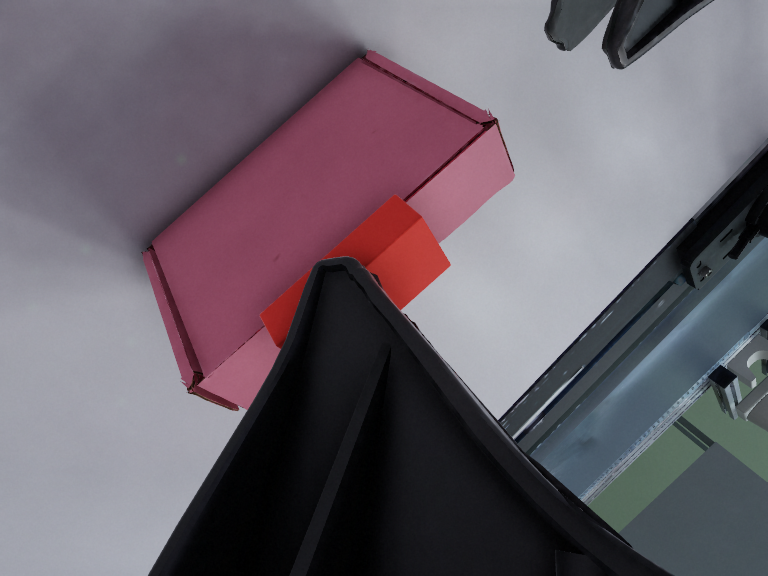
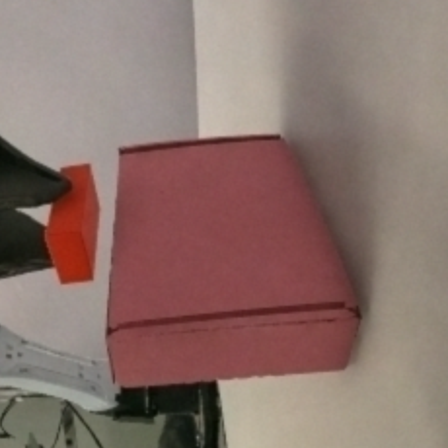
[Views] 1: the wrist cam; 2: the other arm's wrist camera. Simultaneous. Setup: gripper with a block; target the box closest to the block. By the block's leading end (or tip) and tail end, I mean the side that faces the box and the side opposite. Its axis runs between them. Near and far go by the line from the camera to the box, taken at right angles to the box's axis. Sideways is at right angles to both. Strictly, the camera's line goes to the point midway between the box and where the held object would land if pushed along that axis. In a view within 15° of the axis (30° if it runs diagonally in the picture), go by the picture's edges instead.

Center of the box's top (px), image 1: (365, 274)

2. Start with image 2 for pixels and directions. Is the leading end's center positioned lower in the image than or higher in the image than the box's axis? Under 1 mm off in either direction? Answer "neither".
Higher

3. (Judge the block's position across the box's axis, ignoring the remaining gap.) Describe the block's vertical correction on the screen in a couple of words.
Move it down
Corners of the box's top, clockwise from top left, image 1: (193, 387), (496, 117), (516, 174), (249, 412)

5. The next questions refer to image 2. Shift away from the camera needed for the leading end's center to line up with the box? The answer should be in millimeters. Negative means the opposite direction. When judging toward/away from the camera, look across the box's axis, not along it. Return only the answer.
4.2

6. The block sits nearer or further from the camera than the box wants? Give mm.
Nearer, 4.2 mm.
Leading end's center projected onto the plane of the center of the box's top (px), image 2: (113, 216)
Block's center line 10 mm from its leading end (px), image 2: (67, 221)
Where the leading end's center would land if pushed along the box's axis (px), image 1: (335, 260)
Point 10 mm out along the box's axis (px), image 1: (380, 291)

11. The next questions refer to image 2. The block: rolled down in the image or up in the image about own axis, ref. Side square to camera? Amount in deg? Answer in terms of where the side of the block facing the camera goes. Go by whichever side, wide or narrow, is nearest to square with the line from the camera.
Down, 34°
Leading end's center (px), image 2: (92, 218)
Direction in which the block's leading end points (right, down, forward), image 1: [-0.51, -0.57, 0.64]
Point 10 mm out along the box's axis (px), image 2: (92, 248)

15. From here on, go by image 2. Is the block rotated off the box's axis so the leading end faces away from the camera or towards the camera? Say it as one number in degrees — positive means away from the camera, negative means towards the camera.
-2

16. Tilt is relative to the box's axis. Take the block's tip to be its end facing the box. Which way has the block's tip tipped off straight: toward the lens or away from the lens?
Toward the lens, by 2°.
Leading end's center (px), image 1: (348, 275)
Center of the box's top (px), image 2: (116, 247)

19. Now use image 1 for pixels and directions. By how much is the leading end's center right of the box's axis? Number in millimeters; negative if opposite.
-4.4
